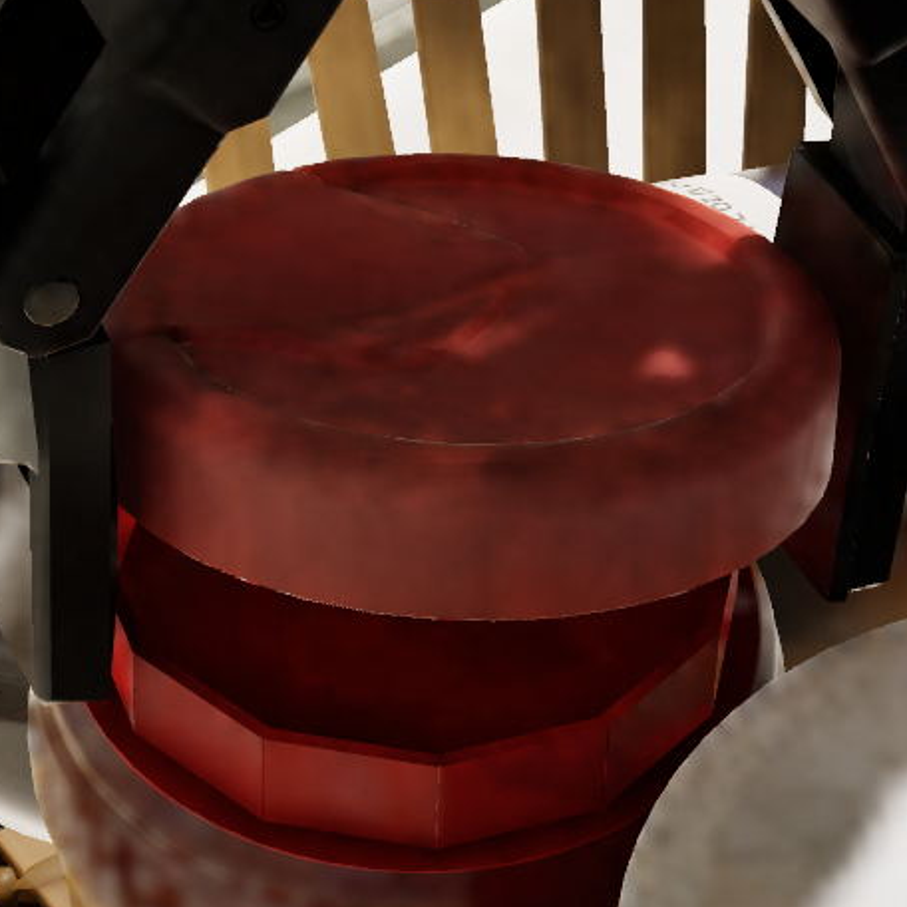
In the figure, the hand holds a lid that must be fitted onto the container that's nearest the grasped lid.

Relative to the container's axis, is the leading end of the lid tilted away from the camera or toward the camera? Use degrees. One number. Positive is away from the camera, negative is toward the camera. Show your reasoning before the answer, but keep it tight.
Leading end at [459, 436]
10 mm back along its center line: [463, 333]
If it were straight, that would be at [462, 351]
The difference has a component of 20.7 px away from the camera
At about 7.76 px/mm, that's 20.7 / 7.76 = 2.7 mm
Its upper end leans asin(2.7 / 10) = 16° that way, so its leading end points toward the camera
Answer: -16
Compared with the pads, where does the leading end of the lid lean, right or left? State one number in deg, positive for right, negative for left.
1
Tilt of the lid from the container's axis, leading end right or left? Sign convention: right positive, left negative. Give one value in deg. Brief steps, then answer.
Leading end at [459, 436]
10 mm back along its center line: [463, 333]
If it were straight, that would be at [462, 351]
The difference has a component of 0.1 px right
At about 11.6 px/mm, that's 0.1 / 11.6 = 0.0 mm
Its upper end leans asin(0.0 / 10) = 0° that way
Answer: 0
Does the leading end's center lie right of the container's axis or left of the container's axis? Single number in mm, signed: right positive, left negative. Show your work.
Leading end at [459, 436], container at [415, 523]
Gap along the axis ≈ 11.0 mm
Pushed straight on, it lands at [455, 526]
Its miss has a component of 39.8 px right
Scale that way ≈ 11.23 px/mm
Offset = 39.8 / 11.23 = 3.5 mm
Answer: 3.5
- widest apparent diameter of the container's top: 646 px
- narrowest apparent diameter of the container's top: 451 px
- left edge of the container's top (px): [90, 511]
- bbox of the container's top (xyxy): [92, 309, 738, 760]
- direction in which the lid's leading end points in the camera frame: [-0.03, 0.89, 0.45]
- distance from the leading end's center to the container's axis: 3.6 mm
